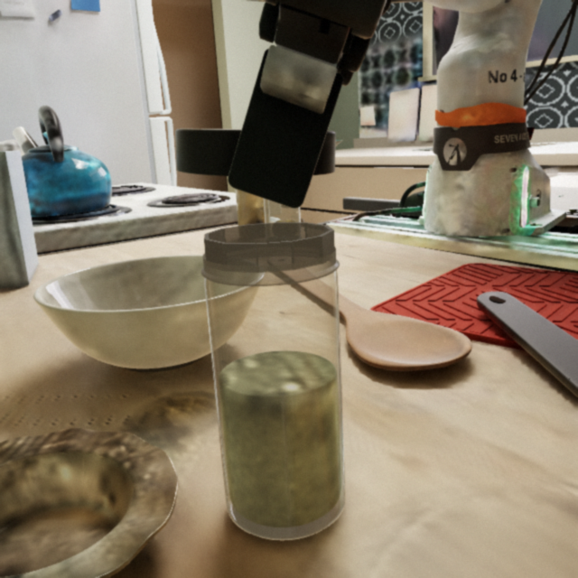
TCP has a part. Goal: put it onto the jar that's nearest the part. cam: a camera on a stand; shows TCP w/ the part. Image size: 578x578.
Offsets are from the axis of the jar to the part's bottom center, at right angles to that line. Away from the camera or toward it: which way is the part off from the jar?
toward
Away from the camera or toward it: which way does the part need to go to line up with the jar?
away
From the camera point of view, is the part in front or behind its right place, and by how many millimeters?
In front, 3.7 mm
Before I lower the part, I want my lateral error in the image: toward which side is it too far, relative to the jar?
The left.
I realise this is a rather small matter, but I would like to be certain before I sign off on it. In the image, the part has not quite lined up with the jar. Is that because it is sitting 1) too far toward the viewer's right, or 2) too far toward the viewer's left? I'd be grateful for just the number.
2
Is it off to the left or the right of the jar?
left
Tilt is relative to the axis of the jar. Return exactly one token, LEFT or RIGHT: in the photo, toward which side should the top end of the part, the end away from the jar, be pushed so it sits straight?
LEFT
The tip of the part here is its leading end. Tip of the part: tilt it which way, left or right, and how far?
4° to the right
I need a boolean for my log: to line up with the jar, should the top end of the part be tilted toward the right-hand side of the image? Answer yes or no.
no
